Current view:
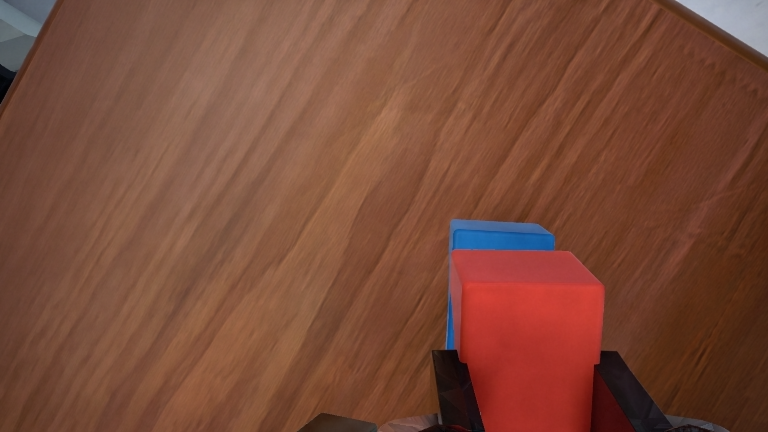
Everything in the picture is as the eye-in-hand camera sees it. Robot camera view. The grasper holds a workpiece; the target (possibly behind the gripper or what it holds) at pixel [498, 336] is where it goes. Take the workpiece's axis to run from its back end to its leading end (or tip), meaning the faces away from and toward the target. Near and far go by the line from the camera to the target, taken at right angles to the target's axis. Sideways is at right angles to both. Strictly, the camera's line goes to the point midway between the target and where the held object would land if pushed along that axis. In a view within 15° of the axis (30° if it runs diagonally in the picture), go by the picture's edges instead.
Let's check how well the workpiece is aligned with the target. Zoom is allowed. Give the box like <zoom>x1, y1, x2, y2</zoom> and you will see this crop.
<zoom>230, 72, 590, 432</zoom>
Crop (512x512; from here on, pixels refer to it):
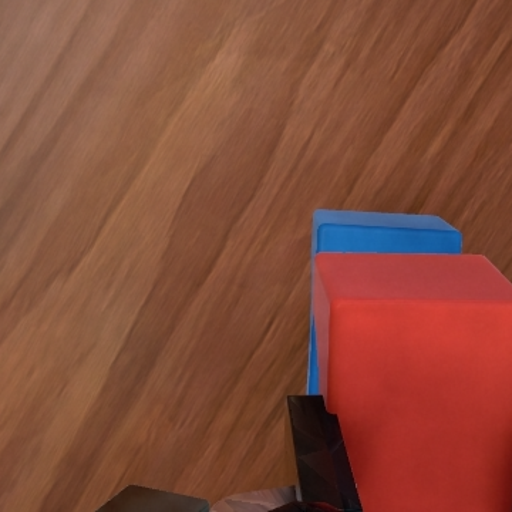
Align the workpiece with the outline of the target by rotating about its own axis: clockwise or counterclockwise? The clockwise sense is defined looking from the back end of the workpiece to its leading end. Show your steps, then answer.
Across its leading end, its midline runs from [308, 416] to [475, 418]
Matched to the target, that would run from [308, 414] to [475, 420]
So it's rolled about 2° counterclockwise
Final answer: Clockwise
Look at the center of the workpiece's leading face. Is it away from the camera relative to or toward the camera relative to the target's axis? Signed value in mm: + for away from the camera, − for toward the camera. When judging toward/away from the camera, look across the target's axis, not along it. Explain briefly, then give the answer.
Leading end at [391, 417], target at [381, 376]
Gap along the axis ≈ 26.4 mm
Pushed straight on, it lands at [377, 378]
Its miss has a component of 0.3 px away from the camera
Scale that way ≈ 4.89 px/mm
Offset = 0.3 / 4.89 = 0.1 mm
Final answer: 0.1
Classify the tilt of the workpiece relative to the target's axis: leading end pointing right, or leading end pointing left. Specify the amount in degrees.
Left, 1°
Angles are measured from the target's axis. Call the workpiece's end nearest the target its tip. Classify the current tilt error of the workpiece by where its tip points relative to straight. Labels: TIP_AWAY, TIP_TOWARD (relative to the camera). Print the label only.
TIP_TOWARD
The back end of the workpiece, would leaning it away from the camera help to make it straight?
No
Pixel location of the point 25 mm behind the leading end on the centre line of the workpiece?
[417, 482]
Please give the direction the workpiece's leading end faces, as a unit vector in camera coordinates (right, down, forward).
[0.01, -0.20, 0.98]
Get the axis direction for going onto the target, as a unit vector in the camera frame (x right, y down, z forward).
[0.06, -0.10, 0.99]
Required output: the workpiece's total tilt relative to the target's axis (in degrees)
6°
